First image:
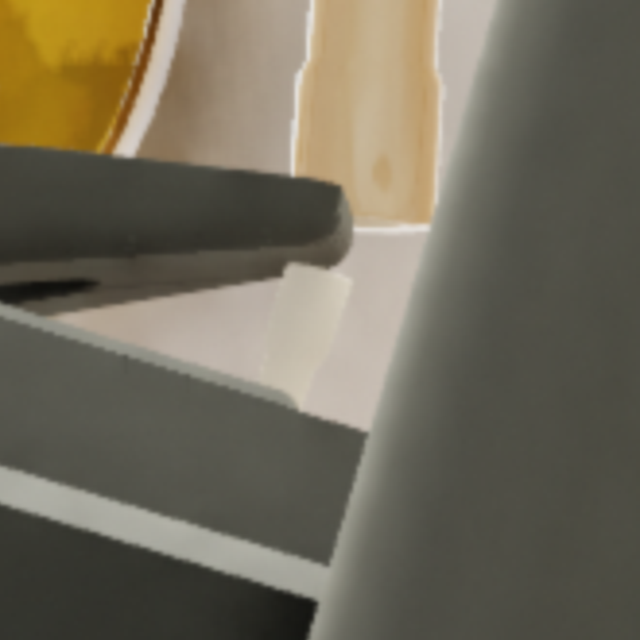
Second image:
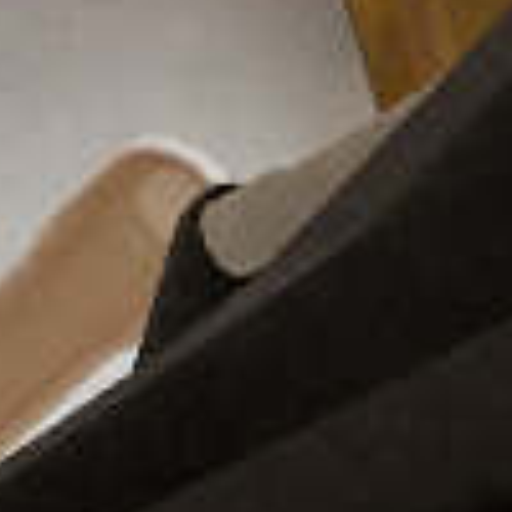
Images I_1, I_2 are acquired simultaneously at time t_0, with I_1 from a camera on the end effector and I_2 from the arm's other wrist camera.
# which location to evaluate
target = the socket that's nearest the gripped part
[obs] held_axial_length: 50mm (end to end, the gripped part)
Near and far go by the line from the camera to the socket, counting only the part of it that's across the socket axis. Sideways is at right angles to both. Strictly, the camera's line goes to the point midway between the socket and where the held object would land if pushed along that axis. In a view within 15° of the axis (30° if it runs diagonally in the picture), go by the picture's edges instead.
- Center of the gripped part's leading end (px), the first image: [321, 268]
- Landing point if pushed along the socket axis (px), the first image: [322, 213]
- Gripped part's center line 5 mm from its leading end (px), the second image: [292, 201]
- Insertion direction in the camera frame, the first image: [0.02, -0.98, 0.20]
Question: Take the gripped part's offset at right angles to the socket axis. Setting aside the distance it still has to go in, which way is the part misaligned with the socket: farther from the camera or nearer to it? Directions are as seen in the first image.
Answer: Nearer
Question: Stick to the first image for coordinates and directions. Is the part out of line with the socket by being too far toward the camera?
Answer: Yes
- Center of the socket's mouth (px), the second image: [174, 209]
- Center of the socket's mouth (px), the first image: [361, 219]
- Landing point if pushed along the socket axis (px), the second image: [194, 273]
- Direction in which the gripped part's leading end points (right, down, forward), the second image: [-0.74, 0.54, 0.40]
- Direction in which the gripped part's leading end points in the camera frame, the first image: [0.31, -0.95, 0.03]
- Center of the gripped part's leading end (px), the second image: [223, 242]
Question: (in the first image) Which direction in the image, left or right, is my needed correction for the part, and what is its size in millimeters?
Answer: Right, 2 mm
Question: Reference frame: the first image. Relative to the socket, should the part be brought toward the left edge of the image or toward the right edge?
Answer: It should be brought toward the right edge.
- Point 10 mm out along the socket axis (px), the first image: [357, 381]
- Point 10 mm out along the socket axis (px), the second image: [262, 113]
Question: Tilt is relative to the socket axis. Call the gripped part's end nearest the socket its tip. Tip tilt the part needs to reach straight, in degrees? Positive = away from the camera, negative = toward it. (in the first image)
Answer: +10°
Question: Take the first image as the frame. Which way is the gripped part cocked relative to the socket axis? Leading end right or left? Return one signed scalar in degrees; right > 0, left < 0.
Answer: 17
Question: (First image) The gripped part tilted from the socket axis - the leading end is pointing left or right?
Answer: Right
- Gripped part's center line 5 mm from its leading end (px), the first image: [295, 346]
